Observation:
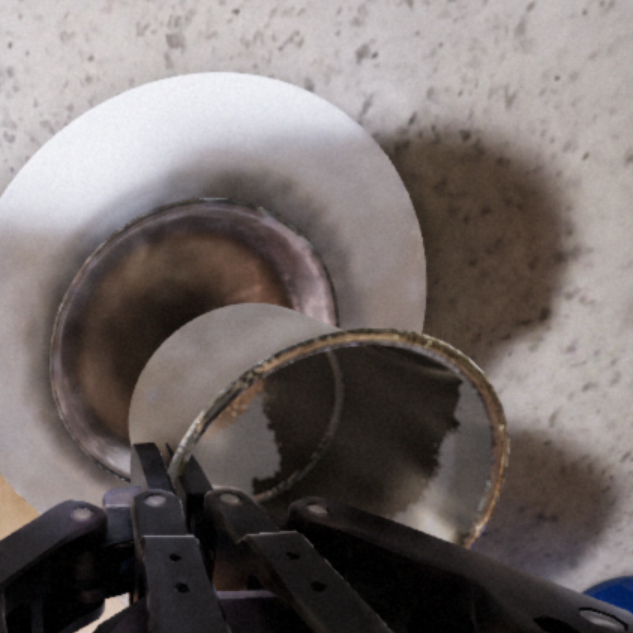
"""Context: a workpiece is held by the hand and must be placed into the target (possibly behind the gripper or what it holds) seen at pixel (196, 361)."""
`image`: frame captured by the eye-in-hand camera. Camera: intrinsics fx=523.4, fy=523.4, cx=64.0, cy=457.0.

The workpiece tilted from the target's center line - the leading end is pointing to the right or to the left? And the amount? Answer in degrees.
1° right
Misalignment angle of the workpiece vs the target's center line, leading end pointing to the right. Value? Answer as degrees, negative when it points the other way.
1
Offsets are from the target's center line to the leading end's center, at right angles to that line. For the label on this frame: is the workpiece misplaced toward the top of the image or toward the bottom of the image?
Bottom
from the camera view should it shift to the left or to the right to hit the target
to the left
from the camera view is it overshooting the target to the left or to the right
to the right
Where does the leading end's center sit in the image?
(234, 413)
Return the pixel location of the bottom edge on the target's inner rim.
(182, 487)
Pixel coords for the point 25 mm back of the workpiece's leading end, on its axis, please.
(258, 435)
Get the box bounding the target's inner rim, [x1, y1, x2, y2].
[54, 205, 335, 487]
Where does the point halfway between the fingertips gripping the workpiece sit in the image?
(155, 473)
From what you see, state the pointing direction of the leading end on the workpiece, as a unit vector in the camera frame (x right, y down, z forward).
[-0.06, -0.41, 0.91]
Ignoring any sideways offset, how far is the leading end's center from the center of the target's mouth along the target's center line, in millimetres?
24.5 mm
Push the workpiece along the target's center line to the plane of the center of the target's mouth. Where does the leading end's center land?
(215, 396)
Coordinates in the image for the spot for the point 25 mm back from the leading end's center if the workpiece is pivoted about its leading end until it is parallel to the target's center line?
(259, 435)
